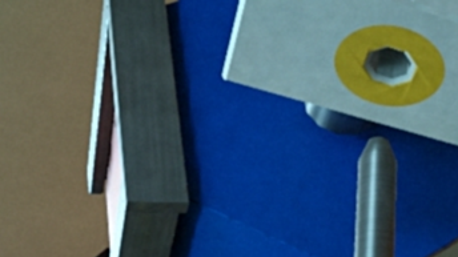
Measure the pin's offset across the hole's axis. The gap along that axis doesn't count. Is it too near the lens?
Yes

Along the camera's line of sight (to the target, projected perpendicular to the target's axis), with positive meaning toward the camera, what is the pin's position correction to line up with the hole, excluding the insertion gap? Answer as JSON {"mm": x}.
{"mm": -8}

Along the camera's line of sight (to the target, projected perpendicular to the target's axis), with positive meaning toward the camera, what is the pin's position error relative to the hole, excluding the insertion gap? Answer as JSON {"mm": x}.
{"mm": 8}

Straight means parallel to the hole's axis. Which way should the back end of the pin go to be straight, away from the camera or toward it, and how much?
Toward the camera, 15 degrees.

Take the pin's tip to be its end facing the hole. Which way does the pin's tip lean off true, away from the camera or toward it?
Toward

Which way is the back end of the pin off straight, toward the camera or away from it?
Away from the camera, by 15°.

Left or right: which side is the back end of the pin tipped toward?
Right

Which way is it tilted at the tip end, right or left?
left

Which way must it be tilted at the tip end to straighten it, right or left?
right
